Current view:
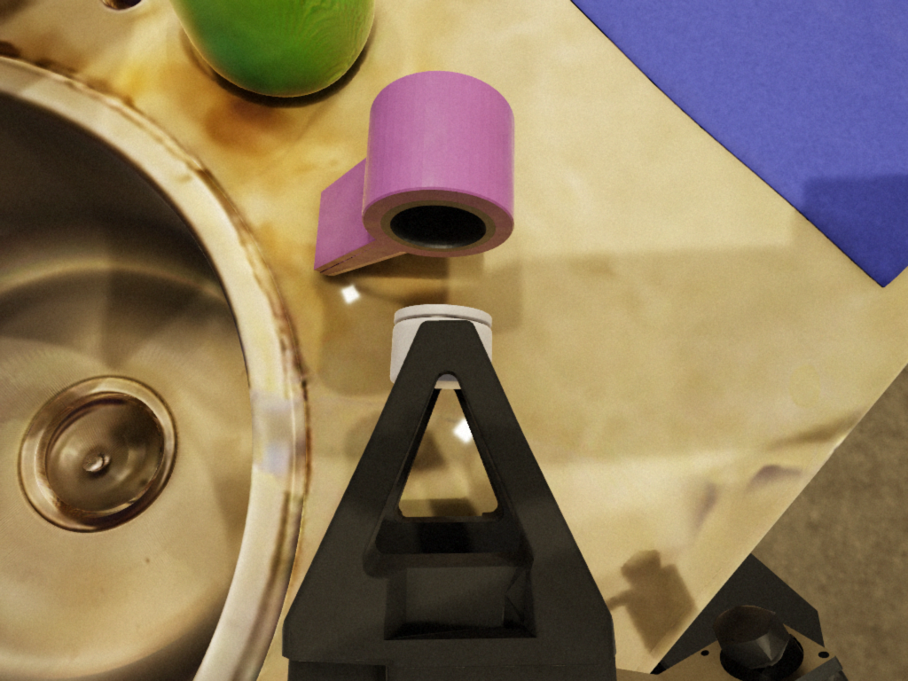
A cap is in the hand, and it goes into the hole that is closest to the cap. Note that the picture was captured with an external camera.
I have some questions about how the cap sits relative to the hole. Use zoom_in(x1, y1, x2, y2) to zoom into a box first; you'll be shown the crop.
zoom_in(280, 80, 610, 410)
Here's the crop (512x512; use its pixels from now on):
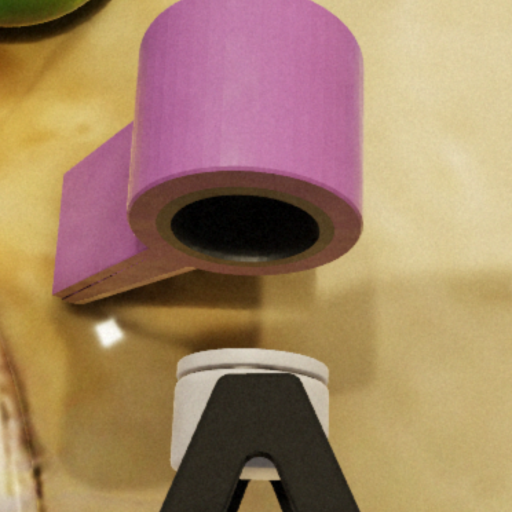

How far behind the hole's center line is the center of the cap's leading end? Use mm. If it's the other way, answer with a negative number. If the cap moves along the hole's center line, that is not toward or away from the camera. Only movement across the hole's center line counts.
-0.8

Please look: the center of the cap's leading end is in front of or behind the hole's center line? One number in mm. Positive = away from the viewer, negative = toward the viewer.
-0.8

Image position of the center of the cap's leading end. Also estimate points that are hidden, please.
(253, 368)

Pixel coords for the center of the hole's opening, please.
(245, 231)

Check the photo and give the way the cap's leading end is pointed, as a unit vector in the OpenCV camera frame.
[0.03, -0.98, 0.19]

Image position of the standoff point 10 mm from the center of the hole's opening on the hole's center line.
(243, 276)

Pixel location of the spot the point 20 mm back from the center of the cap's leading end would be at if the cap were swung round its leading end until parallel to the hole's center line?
(249, 466)

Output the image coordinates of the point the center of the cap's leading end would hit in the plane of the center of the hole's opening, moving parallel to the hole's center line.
(258, 230)
